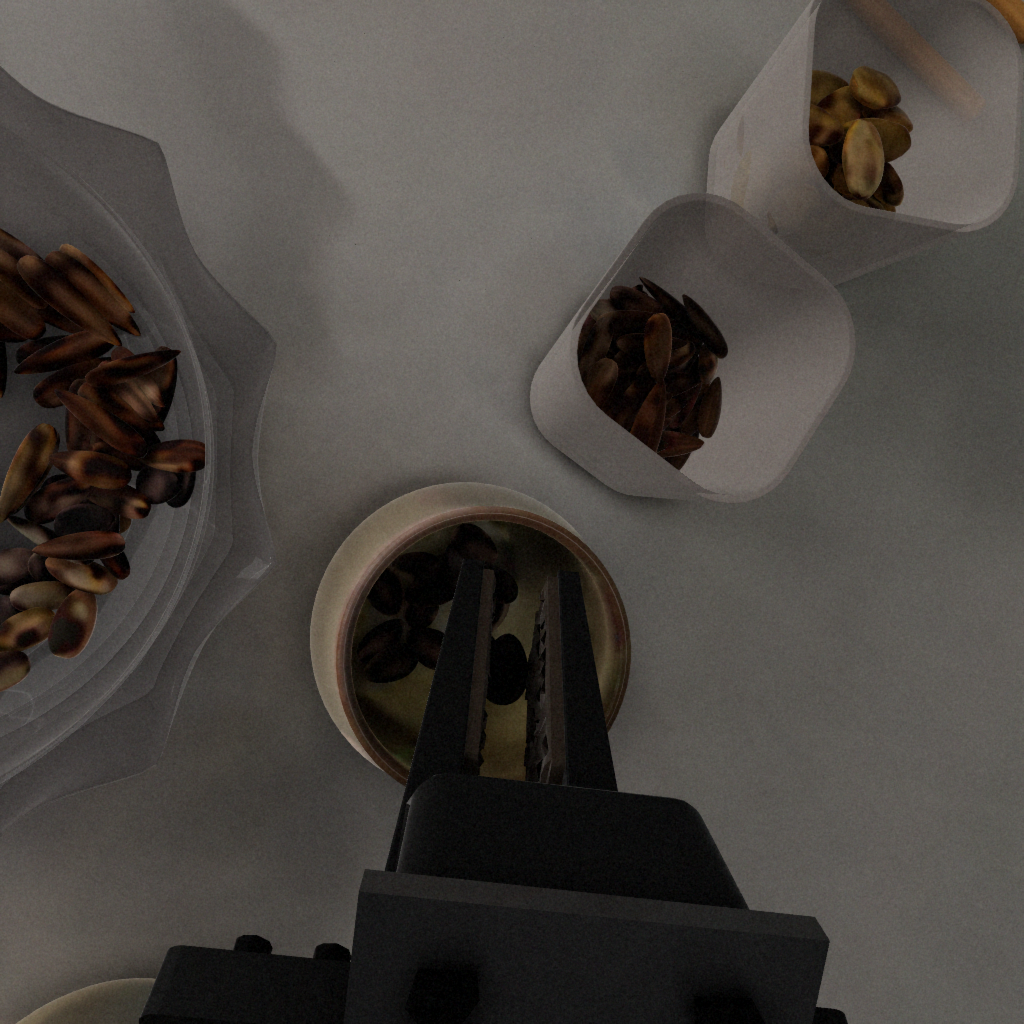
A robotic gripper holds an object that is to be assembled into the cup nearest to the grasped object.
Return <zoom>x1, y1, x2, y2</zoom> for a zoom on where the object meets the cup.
<zoom>290, 440, 750, 900</zoom>
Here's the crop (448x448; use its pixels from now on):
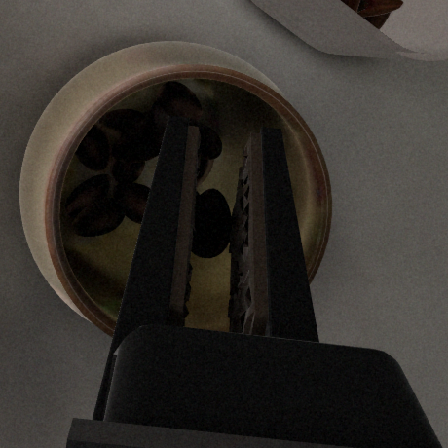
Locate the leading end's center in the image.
(208, 222)
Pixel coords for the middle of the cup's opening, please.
(195, 210)
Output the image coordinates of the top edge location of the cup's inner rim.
(195, 75)
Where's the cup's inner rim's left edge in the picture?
(56, 215)
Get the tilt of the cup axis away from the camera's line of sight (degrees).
14 degrees
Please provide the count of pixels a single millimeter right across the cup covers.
4.4
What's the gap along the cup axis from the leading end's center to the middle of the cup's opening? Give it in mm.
Can't tell exactly from nearly end-on: probably 4 to 21 mm. A look from the side would settle it.
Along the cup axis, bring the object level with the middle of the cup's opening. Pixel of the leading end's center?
(203, 217)
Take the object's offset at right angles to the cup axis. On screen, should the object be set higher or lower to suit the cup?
higher
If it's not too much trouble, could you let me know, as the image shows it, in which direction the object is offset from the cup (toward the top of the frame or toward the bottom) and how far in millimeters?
Toward the bottom of the frame, 1.6 mm
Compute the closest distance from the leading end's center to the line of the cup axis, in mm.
2.4 mm
